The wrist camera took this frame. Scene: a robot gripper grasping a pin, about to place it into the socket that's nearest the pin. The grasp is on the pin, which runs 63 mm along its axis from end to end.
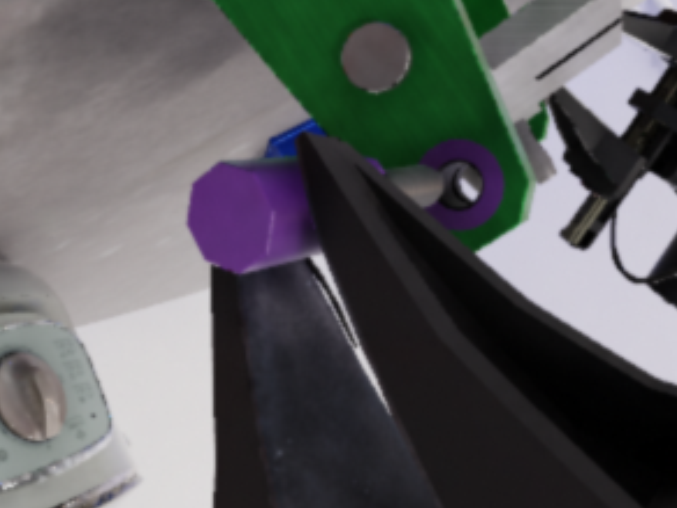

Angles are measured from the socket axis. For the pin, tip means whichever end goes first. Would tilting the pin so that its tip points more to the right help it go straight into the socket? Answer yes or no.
no

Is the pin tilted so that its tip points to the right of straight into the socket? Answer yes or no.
yes

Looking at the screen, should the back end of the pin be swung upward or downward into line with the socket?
upward

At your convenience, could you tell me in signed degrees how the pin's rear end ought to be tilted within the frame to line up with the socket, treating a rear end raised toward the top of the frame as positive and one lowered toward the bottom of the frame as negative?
+3.8°

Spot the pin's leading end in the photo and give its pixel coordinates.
(430, 184)

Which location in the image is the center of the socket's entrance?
(458, 184)

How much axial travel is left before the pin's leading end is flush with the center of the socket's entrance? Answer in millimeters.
Hard to tell when looking along the axis: about 0 to 14 mm. A look from the side would settle it.

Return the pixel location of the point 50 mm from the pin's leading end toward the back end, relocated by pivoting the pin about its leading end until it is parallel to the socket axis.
(348, 188)

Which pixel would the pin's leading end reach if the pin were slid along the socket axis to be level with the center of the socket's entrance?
(435, 183)
